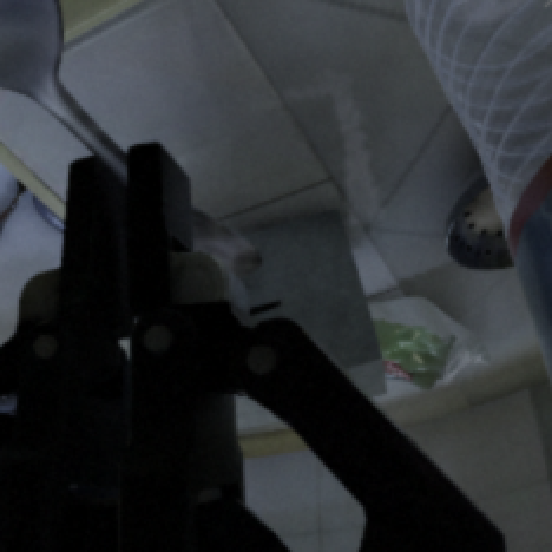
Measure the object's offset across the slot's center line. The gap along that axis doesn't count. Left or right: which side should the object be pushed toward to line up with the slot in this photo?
left
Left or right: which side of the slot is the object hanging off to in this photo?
right
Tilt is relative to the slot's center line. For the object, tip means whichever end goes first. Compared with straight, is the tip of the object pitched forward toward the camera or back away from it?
The tip is pitched back away from the camera.
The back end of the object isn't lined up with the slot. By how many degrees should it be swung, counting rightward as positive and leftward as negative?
+8°
